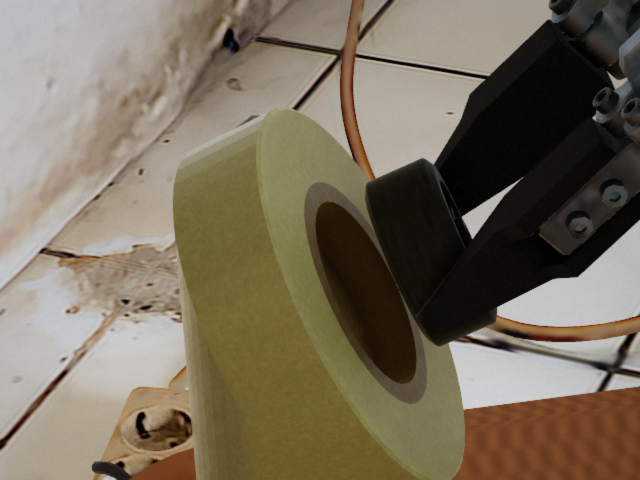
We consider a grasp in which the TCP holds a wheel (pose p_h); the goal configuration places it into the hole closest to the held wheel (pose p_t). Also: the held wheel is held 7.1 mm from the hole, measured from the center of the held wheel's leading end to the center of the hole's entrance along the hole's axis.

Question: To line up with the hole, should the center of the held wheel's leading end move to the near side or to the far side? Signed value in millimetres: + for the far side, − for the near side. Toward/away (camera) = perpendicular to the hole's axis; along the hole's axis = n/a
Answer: -3
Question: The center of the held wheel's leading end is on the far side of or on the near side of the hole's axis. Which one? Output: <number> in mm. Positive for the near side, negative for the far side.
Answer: -3
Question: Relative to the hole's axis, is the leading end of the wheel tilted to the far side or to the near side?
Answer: near side
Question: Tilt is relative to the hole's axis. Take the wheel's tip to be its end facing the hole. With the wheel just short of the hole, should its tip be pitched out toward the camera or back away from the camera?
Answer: Back away from the camera
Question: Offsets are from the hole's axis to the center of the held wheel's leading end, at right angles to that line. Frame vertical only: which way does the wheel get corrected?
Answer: Toward the bottom
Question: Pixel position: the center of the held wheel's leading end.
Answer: [393, 269]
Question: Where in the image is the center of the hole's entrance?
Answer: [367, 292]
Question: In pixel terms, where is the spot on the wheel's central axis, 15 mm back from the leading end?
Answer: [453, 242]
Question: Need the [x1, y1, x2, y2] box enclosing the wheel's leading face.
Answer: [359, 193, 427, 344]
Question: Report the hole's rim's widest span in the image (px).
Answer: 199 px
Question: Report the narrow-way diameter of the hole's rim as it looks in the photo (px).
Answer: 61 px
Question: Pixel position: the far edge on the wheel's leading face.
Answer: [400, 265]
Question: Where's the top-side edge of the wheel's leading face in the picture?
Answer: [360, 193]
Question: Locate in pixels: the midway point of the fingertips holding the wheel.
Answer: [412, 281]
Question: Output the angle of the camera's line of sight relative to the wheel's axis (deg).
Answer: 84.4 degrees
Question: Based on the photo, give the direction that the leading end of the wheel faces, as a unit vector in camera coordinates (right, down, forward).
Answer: [-0.91, 0.40, 0.12]
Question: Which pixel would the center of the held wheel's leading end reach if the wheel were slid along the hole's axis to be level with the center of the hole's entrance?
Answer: [366, 281]
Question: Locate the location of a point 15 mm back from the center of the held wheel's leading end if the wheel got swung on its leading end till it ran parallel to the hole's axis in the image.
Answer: [450, 242]
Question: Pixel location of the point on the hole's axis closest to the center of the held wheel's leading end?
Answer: [393, 279]
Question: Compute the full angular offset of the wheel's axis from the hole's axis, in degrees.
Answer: 11.6 degrees
